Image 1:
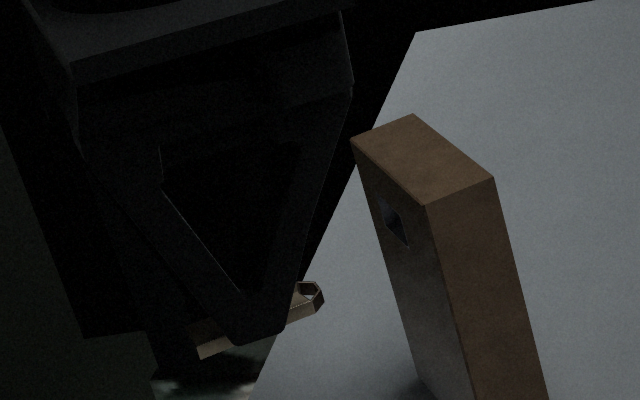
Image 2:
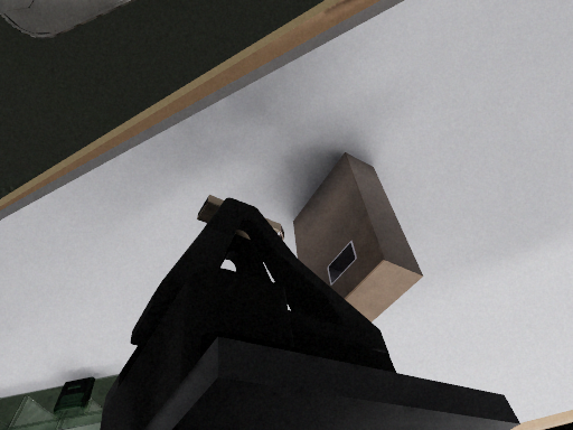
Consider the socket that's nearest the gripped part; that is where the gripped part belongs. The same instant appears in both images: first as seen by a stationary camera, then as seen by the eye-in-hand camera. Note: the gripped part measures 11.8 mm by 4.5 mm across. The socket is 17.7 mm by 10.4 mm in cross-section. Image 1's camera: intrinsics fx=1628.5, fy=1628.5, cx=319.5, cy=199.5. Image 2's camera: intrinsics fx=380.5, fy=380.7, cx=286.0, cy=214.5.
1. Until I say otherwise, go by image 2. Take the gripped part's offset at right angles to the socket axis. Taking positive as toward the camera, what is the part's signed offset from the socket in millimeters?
-10.4 mm
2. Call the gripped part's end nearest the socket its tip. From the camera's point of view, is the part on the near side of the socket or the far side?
The far side.
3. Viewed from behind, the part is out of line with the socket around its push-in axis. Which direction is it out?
Clockwise
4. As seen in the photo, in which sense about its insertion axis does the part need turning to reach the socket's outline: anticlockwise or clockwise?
anticlockwise
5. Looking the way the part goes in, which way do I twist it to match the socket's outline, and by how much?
Counterclockwise, 4.5°
